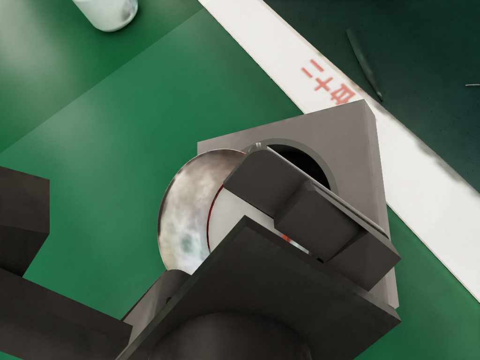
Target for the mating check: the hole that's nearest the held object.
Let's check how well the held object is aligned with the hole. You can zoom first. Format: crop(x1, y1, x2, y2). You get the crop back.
crop(100, 60, 380, 340)
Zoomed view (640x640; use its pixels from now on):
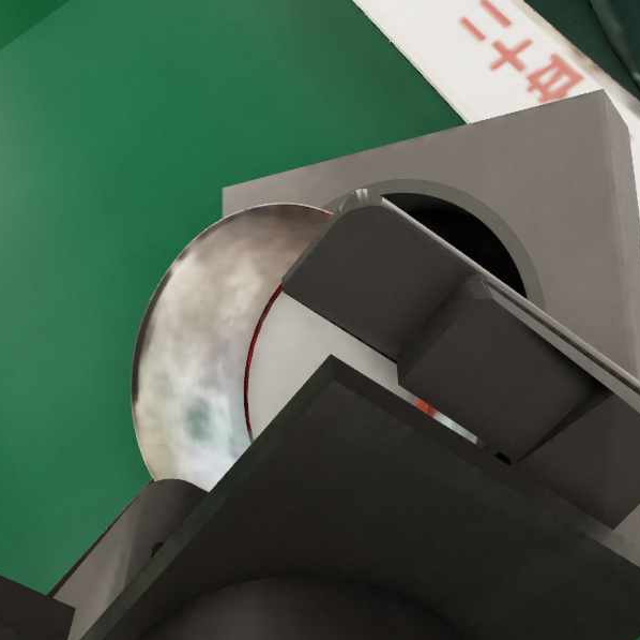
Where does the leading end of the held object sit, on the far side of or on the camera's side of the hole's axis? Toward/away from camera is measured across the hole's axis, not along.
far side
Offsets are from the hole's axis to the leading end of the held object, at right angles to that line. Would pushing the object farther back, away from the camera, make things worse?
Yes
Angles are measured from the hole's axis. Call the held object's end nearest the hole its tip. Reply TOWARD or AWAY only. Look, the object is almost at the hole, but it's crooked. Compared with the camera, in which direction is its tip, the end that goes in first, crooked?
TOWARD
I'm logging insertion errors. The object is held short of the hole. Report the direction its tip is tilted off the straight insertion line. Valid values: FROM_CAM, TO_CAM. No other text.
TO_CAM
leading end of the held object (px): [353, 381]
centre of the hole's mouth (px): [384, 334]
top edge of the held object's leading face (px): [382, 234]
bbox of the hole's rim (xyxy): [265, 193, 531, 484]
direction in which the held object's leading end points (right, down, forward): [0.64, 0.19, 0.75]
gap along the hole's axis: 6.6 mm
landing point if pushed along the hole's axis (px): [365, 383]
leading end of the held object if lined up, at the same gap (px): [373, 331]
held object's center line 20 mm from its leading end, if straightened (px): [315, 375]
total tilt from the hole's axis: 7 degrees
